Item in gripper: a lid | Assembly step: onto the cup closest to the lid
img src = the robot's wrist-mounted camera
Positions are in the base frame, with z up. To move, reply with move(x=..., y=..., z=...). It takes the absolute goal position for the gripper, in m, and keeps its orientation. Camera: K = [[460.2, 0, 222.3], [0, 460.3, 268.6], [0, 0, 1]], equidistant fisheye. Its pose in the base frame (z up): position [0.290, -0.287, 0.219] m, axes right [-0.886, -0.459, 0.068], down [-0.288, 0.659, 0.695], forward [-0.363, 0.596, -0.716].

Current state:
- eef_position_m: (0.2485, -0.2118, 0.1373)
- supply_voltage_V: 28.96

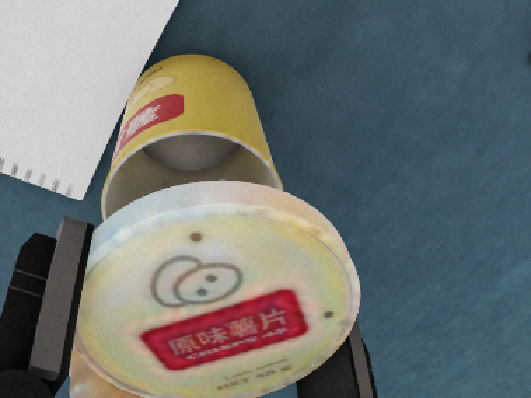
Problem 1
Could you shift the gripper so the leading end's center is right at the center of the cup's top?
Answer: move(x=0.2456, y=-0.1965, z=0.0802)
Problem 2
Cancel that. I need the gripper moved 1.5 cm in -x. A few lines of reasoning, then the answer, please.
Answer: Now at (0.2485, -0.2118, 0.1373)
Move by (-0.0150, 0.0000, 0.0000)
x: 0.2485 - 0.0150 = 0.2335
y: -0.2118 + 0.0000 = -0.2118
z: 0.1373 + 0.0000 = 0.1373
=> move(x=0.2335, y=-0.2118, z=0.1373)
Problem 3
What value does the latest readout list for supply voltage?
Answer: 28.96 V
